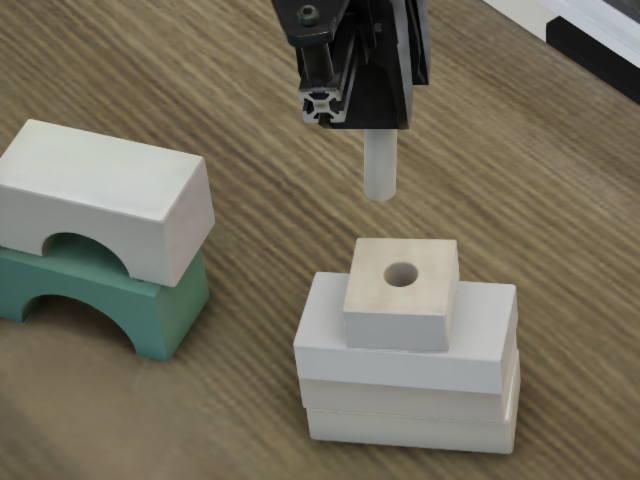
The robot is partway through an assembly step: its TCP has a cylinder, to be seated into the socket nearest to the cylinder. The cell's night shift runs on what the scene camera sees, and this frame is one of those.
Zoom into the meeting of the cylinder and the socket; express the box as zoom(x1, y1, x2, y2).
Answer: zoom(250, 80, 500, 330)
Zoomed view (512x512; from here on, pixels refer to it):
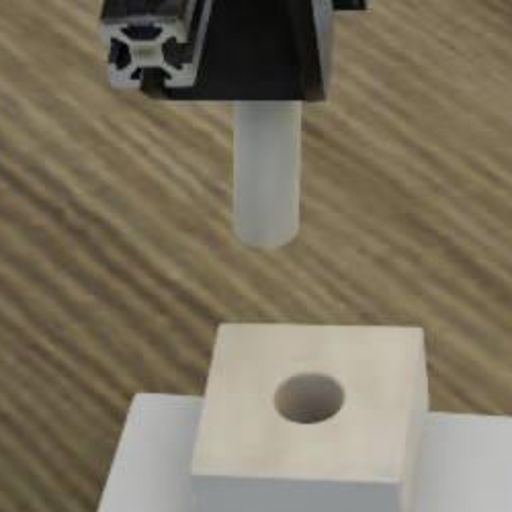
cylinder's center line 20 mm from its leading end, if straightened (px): (253, 114)
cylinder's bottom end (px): (265, 225)
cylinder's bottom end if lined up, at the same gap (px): (290, 212)
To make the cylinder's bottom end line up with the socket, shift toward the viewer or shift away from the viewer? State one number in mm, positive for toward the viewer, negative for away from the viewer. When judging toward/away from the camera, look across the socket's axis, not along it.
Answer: -2
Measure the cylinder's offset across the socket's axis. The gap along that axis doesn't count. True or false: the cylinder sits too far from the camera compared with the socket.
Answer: False
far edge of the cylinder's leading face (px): (263, 203)
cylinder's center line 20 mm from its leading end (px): (267, 115)
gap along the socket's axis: 35 mm
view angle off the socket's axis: 45 degrees
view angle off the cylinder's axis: 46 degrees
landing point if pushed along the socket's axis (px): (285, 410)
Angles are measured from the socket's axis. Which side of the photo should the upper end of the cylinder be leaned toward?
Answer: The left.
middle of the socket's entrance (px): (308, 397)
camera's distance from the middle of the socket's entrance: 71.4 cm
